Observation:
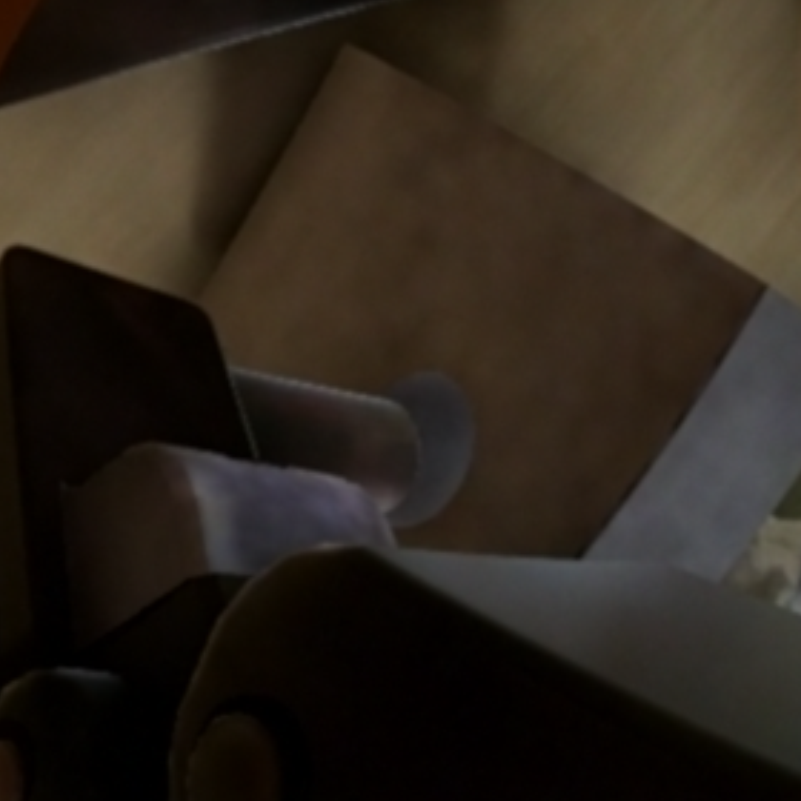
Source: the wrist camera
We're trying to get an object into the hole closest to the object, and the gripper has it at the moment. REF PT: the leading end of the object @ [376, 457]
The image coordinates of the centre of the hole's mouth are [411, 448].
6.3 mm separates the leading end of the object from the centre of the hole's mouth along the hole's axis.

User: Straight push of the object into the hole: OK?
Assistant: Not yet. Tilt the object's rear end 4.7 degrees up in the image and 5.9 degrees away from the camera, pivoting on its leading end. Move the object 0.22 cm up in the image. Then slide it straight in.
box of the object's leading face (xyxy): [333, 400, 423, 516]
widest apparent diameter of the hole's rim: 160 px
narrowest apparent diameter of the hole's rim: 111 px
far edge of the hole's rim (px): [360, 435]
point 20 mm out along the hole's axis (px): [291, 415]
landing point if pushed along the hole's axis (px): [412, 466]
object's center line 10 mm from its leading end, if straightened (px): [315, 442]
